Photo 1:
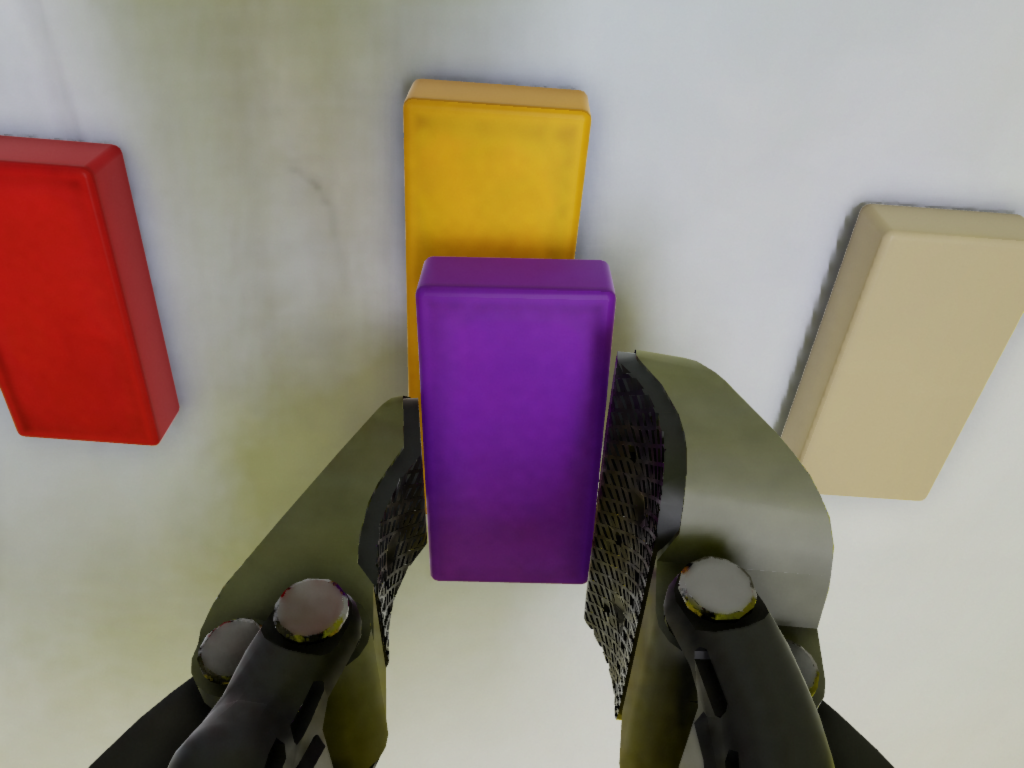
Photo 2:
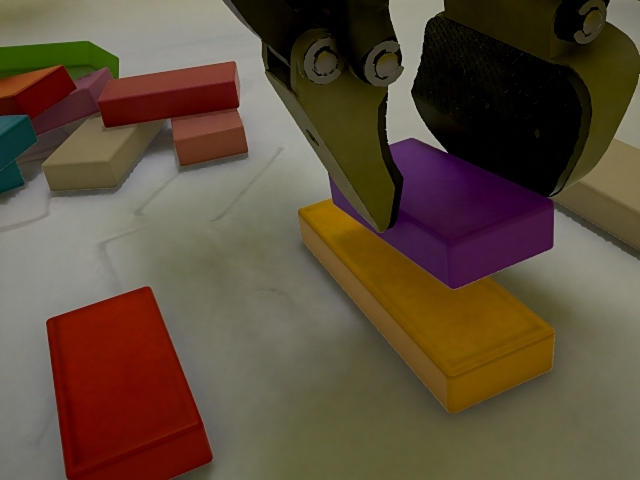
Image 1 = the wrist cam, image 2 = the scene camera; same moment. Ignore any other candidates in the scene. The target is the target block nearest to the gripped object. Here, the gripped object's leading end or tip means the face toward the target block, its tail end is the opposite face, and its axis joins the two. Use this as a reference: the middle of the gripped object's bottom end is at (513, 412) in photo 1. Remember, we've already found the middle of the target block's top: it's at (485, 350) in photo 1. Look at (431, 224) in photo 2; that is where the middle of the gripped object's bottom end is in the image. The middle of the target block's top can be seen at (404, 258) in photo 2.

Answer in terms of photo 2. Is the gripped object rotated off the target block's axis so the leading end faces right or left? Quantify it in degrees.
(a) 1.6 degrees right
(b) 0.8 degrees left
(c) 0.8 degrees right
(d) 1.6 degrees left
a
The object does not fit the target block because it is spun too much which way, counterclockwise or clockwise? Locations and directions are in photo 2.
counterclockwise
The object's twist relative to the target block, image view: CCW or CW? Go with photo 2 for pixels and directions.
CCW
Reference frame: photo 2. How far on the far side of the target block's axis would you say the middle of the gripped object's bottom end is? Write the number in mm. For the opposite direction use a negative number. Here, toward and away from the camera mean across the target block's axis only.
-1.7
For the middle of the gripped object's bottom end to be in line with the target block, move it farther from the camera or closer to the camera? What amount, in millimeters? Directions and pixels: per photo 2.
1.7 mm farther
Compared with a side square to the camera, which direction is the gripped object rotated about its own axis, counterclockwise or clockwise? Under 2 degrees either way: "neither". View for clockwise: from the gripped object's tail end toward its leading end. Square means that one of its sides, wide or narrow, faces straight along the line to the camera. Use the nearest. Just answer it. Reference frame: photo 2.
Counterclockwise
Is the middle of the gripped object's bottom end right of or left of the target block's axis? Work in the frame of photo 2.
Right
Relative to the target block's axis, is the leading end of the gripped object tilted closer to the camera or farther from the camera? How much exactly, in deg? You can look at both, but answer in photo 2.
3.8 degrees closer
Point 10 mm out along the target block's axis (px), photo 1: (482, 381)
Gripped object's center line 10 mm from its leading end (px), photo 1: (512, 446)
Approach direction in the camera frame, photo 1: [0.03, -0.59, 0.81]
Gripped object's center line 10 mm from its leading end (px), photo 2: (428, 189)
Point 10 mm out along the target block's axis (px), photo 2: (402, 227)
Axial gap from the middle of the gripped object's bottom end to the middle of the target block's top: 11.5 mm
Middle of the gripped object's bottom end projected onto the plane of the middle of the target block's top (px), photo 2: (433, 260)
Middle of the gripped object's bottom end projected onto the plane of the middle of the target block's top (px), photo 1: (514, 374)
